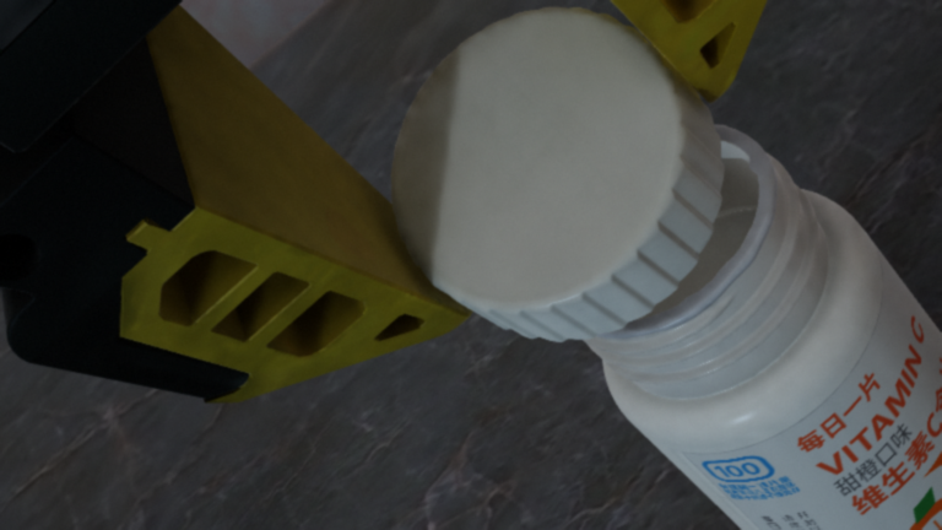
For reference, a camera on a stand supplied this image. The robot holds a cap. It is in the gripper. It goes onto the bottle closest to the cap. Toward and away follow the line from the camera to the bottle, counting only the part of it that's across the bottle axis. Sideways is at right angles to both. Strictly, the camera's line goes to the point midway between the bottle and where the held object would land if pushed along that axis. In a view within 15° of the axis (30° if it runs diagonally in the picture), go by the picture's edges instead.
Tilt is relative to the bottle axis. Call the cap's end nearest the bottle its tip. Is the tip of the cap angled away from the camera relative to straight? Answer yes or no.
yes

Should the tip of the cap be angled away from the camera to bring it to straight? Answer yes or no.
no

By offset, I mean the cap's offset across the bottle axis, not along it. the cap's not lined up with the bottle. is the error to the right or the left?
to the left

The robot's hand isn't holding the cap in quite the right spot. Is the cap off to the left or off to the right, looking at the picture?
It's off to the left.
